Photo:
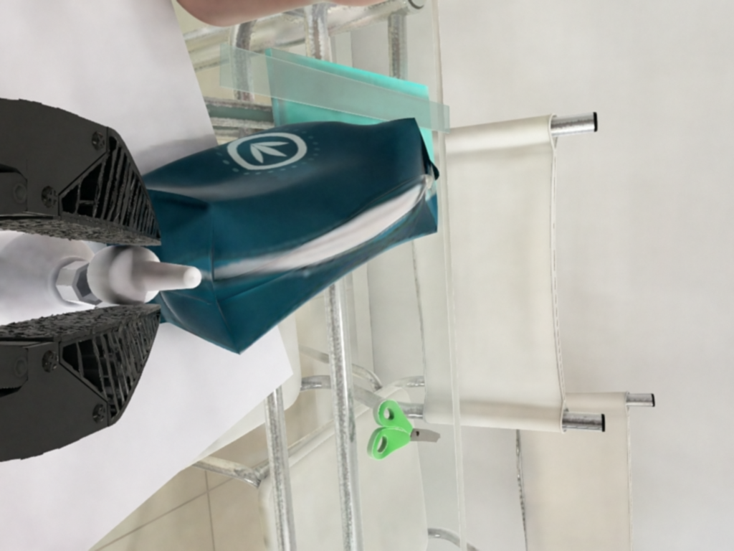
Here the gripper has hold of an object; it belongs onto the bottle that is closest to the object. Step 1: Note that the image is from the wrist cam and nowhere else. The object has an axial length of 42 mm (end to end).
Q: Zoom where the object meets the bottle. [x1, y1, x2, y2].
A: [50, 180, 250, 380]
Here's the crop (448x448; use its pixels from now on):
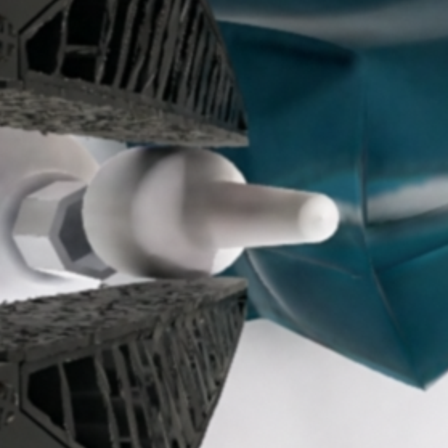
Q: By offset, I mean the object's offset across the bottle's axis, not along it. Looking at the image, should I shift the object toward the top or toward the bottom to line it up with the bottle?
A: Shift it toward the bottom of the image.
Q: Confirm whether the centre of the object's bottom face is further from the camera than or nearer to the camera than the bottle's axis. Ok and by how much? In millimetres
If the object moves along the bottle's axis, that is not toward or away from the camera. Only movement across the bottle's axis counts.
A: 2.7 mm further
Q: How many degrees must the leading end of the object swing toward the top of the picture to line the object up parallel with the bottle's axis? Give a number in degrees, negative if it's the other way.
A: 0.4
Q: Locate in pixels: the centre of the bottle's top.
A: [98, 231]
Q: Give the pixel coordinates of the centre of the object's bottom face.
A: [143, 212]
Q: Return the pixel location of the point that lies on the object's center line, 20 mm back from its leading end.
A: [222, 214]
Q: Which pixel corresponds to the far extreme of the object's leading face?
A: [203, 215]
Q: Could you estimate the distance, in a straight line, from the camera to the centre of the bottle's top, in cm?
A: 21.3 cm
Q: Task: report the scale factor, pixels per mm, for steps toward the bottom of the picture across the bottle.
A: 6.7
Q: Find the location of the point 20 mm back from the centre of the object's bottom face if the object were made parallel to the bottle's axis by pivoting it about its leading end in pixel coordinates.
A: [220, 215]
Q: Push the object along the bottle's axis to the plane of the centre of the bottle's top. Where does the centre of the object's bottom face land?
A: [117, 210]
